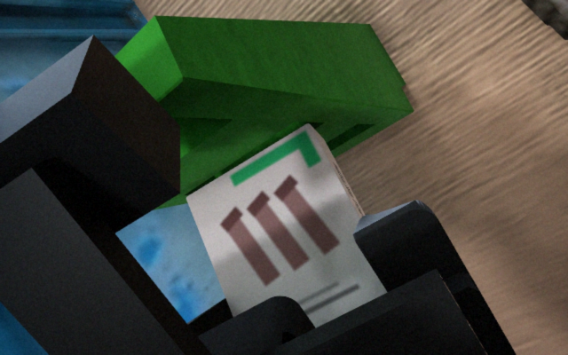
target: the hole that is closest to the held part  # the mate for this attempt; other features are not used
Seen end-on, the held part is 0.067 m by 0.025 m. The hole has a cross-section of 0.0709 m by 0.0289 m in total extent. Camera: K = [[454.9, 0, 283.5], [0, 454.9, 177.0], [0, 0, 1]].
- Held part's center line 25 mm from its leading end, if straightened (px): (278, 214)
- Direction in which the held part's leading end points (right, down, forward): [-0.42, -0.85, 0.33]
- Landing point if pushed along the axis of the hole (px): (252, 159)
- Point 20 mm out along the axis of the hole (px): (270, 197)

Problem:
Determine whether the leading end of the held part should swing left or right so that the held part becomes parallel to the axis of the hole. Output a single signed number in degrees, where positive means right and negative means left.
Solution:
0

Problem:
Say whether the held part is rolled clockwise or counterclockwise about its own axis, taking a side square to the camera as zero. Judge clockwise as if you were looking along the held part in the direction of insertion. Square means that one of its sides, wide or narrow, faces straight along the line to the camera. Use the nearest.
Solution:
Counterclockwise
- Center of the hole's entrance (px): (252, 159)
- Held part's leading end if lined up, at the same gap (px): (255, 166)

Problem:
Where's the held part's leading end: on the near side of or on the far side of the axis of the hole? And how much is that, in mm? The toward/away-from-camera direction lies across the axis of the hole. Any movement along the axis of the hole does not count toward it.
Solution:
0 mm
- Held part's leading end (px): (255, 166)

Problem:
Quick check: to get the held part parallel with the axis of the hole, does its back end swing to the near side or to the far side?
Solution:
Far side

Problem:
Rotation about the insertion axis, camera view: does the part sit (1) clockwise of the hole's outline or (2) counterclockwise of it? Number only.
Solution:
1

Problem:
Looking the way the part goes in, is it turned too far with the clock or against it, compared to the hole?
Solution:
With it
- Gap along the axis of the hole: 4 mm
